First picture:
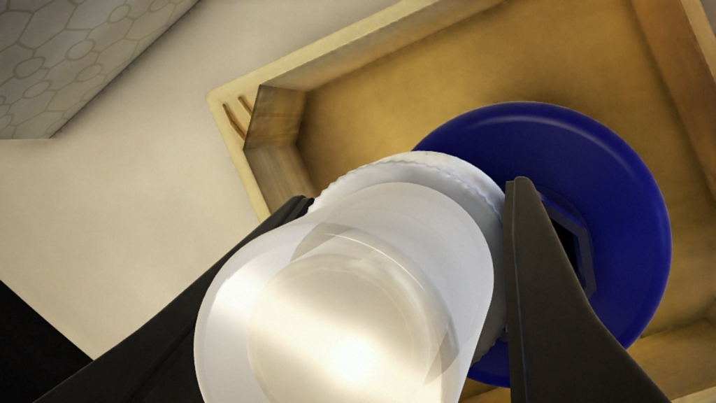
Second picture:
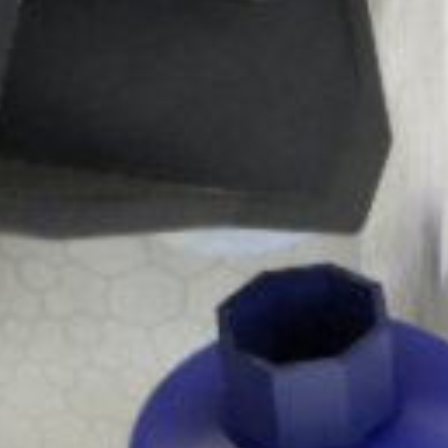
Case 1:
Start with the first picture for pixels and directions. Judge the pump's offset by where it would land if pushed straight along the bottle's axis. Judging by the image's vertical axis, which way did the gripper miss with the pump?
Up
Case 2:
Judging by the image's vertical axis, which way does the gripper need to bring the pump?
Down
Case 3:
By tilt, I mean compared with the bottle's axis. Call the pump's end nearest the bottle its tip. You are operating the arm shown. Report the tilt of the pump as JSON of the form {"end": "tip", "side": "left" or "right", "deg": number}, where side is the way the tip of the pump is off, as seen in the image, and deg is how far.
{"end": "tip", "side": "right", "deg": 3}
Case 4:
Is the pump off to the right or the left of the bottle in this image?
The left
